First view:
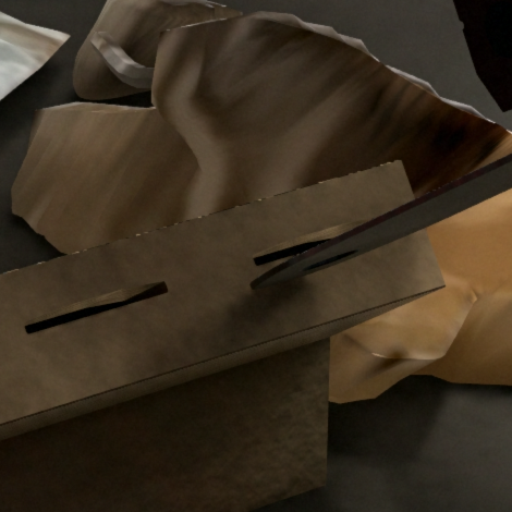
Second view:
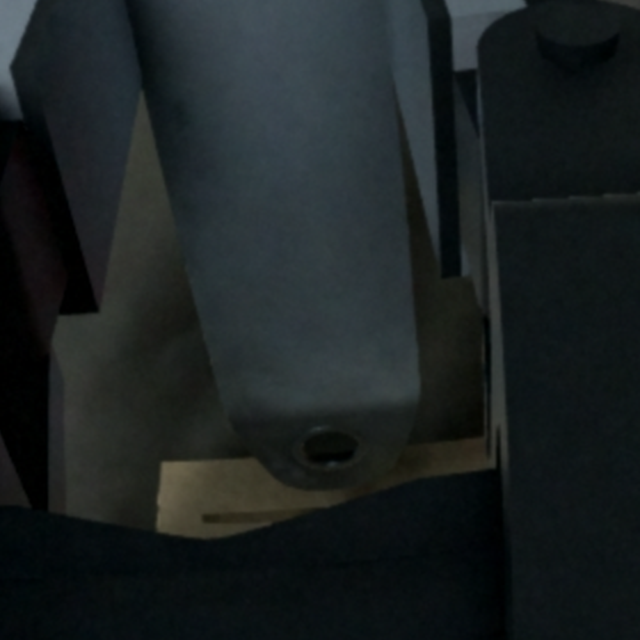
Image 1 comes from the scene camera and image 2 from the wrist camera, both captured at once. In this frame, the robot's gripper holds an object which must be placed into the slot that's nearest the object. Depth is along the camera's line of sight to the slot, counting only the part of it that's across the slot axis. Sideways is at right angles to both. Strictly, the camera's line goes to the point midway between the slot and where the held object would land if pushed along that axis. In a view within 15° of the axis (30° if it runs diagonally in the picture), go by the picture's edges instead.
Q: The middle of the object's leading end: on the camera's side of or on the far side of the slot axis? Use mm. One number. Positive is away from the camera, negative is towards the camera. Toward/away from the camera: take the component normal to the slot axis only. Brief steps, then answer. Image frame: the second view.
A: The second view: leading end at [337, 487], slot at [279, 515]
The first view: leading end at [281, 279], slot at [319, 239]
Let g be the gap along the axis, d the offset away from the second view's camera, and s the offset to the right in the second view
s ≈ 8.7 mm
In the second view it looks 2.9 mm out along the axis: 0.55 g + 0.84 d - 0.04 s = 2.9
In the first view it looks 2.7 mm across the axis (down is positive): 1.0 d - 0.08 s = 2.7
Solving: g = 0.7 mm, d = 3.4 mm
=> 3.4

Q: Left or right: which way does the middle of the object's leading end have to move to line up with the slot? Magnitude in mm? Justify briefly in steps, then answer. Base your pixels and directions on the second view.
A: Leading end at [337, 487], slot at [279, 515]
Gap along the axis ≈ 0.8 mm
Pushed straight in, it lands at [337, 490]
Its miss has a component of 60.3 px right
Scale that way ≈ 6.91 px/mm
Offset = 60.3 / 6.91 = 8.7 mm
=> Left, 8.7 mm

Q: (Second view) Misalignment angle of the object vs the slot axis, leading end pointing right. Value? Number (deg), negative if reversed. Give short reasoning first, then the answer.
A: Leading end at [337, 487]
50 mm back along its center line: [296, 250]
If it were straight, that would be at [318, 245]
The difference has a component of 23.0 px left
At about 8.69 px/mm, that's 23.0 / 8.69 = 2.6 mm
Its rear end leans asin(2.6 / 50) = 3° that way, so its leading end points right
=> 3

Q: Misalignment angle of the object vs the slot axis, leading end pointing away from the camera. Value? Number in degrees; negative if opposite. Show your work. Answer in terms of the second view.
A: Leading end at [337, 487]
50 mm back along its center line: [296, 250]
If it were straight, that would be at [318, 245]
The difference has a component of 1.7 px towards the camera
At about 5.9 px/mm, that's 1.7 / 5.9 = 0.3 mm
Its rear end leans asin(0.3 / 50) = 0° that way
=> 0
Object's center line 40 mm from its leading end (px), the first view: [459, 195]
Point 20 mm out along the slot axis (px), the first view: [400, 200]
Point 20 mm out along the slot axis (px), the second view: [267, 436]
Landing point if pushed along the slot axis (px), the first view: [278, 280]

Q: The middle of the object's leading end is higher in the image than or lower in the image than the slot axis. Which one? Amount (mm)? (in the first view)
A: Lower, 2.7 mm

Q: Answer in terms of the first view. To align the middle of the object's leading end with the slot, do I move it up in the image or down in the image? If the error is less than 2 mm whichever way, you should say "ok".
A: Up
